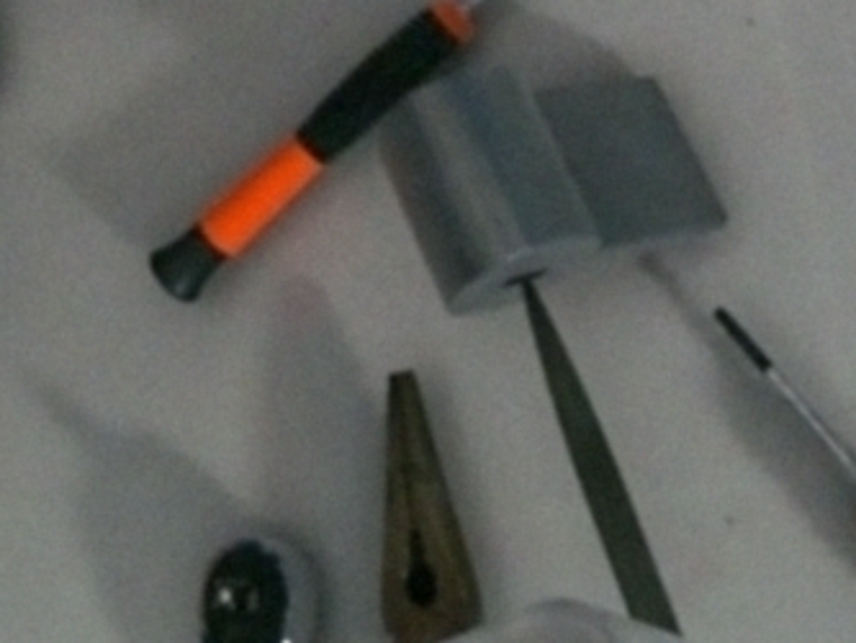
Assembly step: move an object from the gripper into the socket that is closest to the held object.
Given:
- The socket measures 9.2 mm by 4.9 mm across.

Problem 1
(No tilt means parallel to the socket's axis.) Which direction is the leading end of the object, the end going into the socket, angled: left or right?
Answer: right

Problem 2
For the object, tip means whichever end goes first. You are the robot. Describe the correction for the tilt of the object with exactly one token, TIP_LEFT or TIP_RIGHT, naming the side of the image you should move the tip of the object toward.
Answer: TIP_LEFT

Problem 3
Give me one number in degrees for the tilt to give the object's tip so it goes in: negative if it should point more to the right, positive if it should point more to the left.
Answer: +4°

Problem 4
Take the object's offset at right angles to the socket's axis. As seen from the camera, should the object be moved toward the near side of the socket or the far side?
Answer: far

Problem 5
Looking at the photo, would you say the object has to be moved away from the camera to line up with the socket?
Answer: Yes

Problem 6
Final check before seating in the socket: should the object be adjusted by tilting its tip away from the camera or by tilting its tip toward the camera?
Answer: It should be adjusted by tilting its tip 9° toward the camera.

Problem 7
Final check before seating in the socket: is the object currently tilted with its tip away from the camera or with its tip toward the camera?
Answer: It is tilted with its tip 9° away from the camera.

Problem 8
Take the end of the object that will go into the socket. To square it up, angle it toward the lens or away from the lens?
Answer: Toward the lens
